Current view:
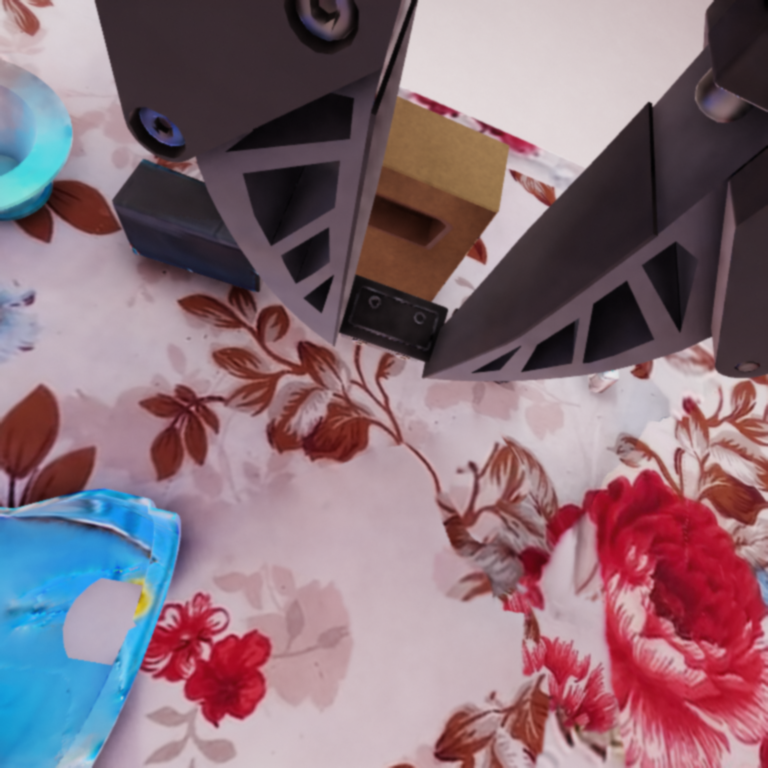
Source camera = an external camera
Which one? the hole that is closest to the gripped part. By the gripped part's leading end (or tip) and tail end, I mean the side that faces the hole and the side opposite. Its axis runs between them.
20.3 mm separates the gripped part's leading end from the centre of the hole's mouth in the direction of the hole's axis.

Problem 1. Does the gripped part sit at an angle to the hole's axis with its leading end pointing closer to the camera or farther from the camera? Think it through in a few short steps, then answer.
If it were straight, the gripped part would be seen about 56° from end-on
It's seen about 71° from end-on
Its tail end leans 71 - 56 = 15° farther from the camera, so its leading end points closer to the camera
Answer: Closer
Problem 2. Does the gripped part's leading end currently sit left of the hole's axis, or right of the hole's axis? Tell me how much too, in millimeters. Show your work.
Leading end at (398, 295), hole at (394, 218)
Gap along the axis ≈ 20.3 mm
Pushed straight in, it lands at (413, 237)
Its miss has a component of 22.6 px right
Scale that way ≈ 3.64 px/mm
Offset = 22.6 / 3.64 = 6.2 mm
Answer: 6.2 mm right
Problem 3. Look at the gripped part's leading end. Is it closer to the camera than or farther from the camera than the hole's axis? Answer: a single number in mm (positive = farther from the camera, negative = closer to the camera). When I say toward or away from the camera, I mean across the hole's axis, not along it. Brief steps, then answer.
Leading end at (398, 295), hole at (394, 218)
Gap along the axis ≈ 20.3 mm
Pushed straight in, it lands at (413, 237)
Its miss has a component of 12.4 px farther from the camera
Scale that way ≈ 2.56 px/mm
Offset = 12.4 / 2.56 = 4.8 mm
Answer: +4.8
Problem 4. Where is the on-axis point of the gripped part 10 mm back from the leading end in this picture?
(387, 331)
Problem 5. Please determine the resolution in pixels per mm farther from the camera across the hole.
2.7
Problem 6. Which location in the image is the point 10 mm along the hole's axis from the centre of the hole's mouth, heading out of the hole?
(386, 247)
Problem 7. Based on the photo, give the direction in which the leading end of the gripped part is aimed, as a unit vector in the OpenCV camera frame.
[0.28, -0.95, 0.15]
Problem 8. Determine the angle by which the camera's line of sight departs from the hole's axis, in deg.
47
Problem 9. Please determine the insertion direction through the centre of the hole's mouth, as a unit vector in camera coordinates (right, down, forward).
[0.22, -0.89, 0.40]
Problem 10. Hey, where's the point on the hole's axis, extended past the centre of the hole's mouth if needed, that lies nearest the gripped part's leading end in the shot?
(377, 278)
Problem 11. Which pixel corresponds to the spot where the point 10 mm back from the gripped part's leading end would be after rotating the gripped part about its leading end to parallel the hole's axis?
(390, 327)
